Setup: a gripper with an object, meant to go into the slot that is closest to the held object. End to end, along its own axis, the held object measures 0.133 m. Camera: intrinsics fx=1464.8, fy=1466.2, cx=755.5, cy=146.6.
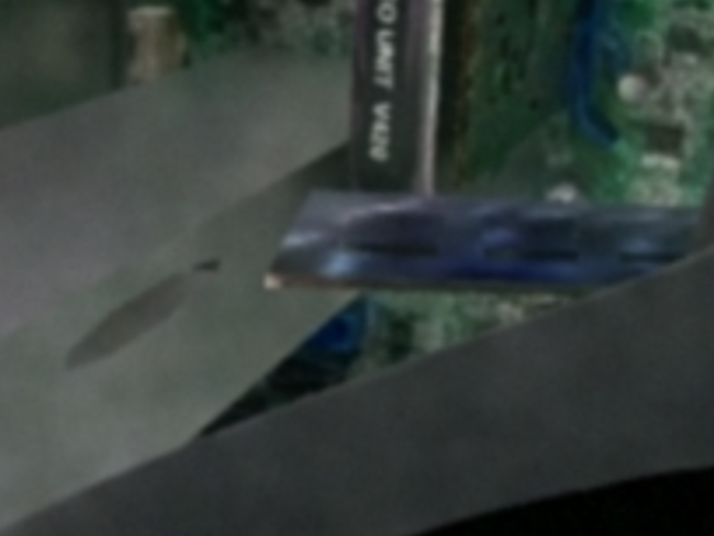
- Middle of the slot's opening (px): (150, 308)
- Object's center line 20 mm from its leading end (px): (490, 241)
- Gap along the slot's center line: 13.1 mm
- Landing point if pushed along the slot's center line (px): (167, 217)
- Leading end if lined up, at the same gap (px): (274, 325)

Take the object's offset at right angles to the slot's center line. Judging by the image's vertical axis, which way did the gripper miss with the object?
Up

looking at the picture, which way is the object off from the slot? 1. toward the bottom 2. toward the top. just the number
2

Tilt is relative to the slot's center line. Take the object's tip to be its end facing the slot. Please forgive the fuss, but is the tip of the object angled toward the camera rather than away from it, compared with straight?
Yes

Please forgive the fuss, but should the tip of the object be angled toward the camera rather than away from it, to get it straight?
No

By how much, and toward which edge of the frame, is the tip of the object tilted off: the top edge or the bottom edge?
5.9° toward the bottom edge

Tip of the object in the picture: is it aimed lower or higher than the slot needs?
lower
